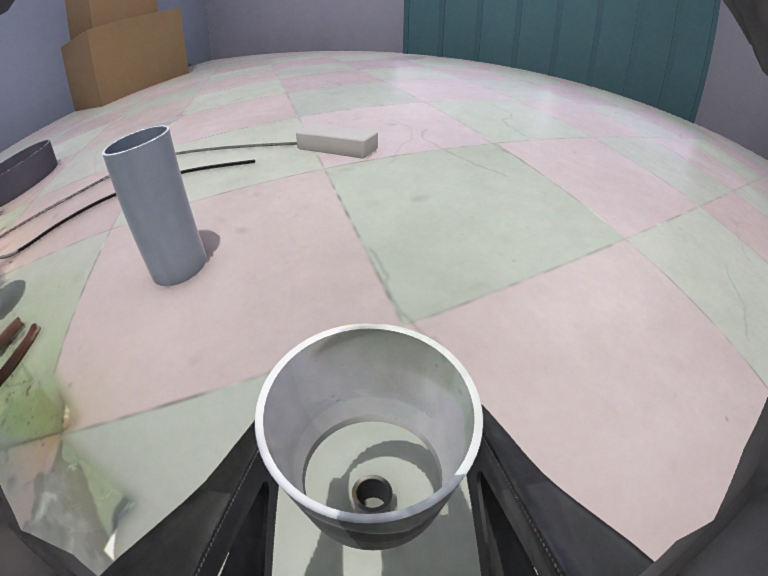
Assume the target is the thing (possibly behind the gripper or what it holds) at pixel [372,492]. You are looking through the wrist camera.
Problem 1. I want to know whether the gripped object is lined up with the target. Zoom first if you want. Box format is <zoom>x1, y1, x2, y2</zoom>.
<zoom>260, 360, 470, 570</zoom>
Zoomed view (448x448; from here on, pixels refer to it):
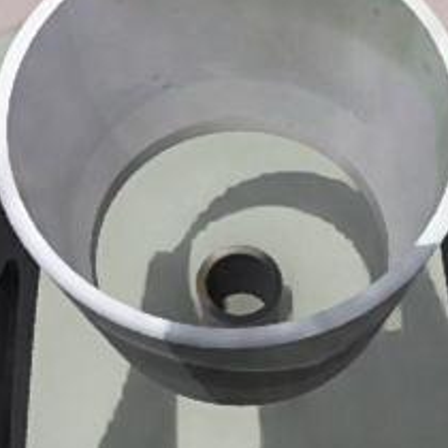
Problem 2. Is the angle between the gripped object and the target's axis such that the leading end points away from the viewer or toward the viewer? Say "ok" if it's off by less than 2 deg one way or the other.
ok
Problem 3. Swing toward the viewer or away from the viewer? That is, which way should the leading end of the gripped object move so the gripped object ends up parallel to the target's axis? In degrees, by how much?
1 deg toward
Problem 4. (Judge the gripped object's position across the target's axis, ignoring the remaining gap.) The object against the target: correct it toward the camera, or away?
away
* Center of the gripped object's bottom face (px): [239, 256]
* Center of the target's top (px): [239, 283]
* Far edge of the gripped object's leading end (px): [231, 122]
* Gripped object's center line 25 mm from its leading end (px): [236, 208]
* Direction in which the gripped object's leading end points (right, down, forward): [-0.01, 0.73, 0.68]
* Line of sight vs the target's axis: 16 deg
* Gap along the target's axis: 29 mm
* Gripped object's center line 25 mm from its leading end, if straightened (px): [236, 206]
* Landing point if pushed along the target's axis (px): [242, 297]
